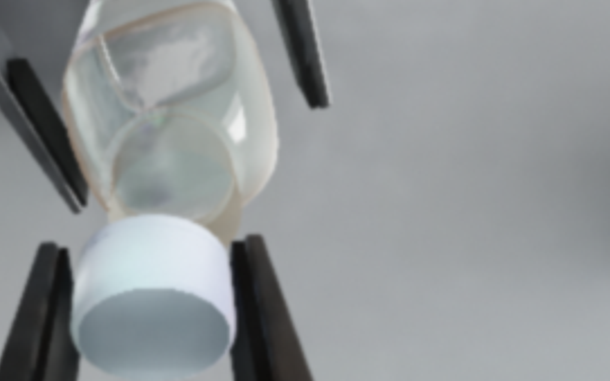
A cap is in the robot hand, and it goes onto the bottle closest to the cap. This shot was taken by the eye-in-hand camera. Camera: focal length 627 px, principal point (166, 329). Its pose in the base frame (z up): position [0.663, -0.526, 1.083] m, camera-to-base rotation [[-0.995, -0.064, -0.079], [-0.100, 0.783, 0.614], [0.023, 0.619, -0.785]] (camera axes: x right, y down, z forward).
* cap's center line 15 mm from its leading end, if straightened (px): (153, 309)
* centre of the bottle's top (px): (175, 214)
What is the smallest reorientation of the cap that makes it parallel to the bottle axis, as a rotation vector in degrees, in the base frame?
[13, 1, 0]
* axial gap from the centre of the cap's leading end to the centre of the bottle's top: 9 mm
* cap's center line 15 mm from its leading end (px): (153, 320)
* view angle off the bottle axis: 28 deg
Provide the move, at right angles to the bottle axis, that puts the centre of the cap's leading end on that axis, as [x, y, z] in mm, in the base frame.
[-4.6, -11.5, 0.0]
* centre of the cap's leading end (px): (153, 273)
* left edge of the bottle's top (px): (108, 216)
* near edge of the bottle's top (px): (173, 149)
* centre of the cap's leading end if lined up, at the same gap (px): (177, 233)
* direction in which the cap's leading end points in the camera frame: [-0.02, -0.78, 0.63]
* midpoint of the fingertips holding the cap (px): (153, 292)
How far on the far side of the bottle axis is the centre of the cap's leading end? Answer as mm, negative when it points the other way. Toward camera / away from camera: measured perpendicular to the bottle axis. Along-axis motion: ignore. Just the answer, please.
11
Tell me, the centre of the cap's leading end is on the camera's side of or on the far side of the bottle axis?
far side
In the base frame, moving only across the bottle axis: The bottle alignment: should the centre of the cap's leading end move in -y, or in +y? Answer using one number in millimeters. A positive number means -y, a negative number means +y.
12
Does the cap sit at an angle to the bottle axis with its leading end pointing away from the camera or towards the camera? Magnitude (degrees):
13 deg towards
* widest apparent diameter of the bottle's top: 134 px
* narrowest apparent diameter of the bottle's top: 119 px
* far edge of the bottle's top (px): (177, 270)
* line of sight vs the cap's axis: 46 deg
